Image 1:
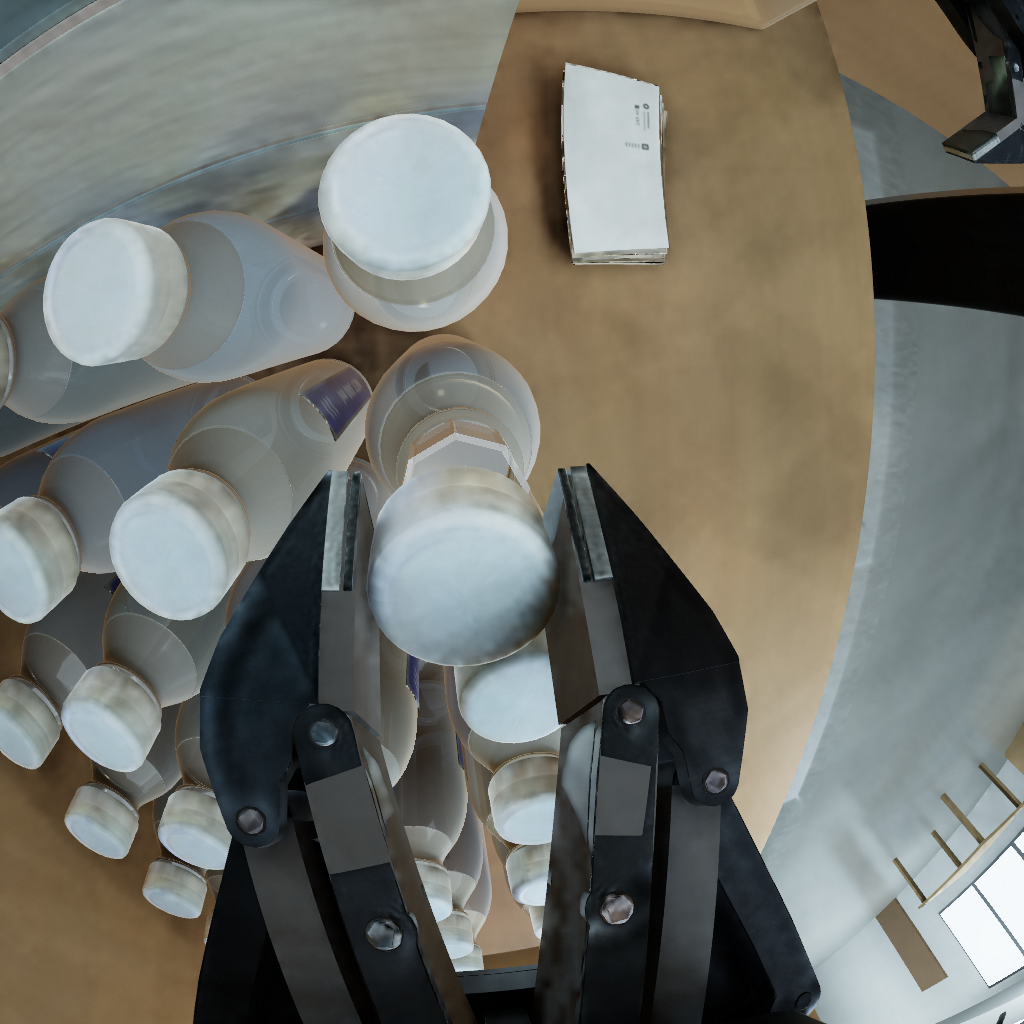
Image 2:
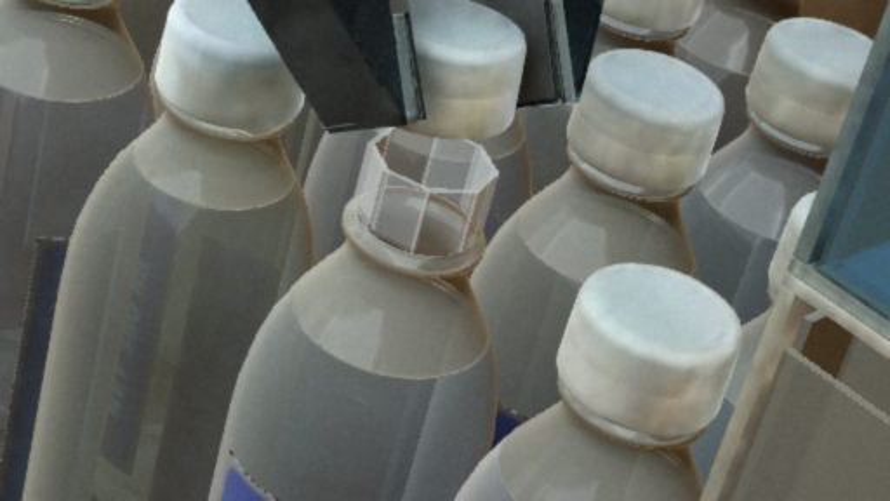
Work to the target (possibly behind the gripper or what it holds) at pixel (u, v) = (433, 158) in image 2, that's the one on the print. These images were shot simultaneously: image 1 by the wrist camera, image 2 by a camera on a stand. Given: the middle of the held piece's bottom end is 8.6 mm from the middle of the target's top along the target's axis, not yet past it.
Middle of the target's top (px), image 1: (463, 498)
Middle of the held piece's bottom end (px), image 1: (459, 543)
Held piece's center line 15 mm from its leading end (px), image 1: (464, 590)
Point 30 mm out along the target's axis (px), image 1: (477, 568)
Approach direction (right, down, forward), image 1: [-0.15, -0.36, 0.92]
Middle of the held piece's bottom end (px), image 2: (433, 105)
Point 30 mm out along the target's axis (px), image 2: (469, 27)
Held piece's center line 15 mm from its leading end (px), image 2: (446, 36)
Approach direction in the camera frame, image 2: [-0.23, 0.82, 0.52]
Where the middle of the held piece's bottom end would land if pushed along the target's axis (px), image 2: (423, 141)
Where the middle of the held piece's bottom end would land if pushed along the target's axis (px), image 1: (456, 525)
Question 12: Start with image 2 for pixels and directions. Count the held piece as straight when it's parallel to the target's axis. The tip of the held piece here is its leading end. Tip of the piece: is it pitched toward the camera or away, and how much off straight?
Toward, 5°
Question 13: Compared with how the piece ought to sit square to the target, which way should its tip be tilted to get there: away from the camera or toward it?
Away from the camera
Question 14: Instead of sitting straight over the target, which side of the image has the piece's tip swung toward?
Right
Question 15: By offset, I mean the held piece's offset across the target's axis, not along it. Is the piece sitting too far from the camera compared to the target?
Yes
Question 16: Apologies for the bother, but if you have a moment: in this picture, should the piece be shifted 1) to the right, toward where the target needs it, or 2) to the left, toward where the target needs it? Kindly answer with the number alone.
1
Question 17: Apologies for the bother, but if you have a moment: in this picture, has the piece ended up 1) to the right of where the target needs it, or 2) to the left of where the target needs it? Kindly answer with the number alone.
2
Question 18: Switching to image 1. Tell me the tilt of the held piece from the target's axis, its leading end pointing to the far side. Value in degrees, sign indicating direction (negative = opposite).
-6
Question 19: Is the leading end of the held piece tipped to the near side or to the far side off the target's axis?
Near side
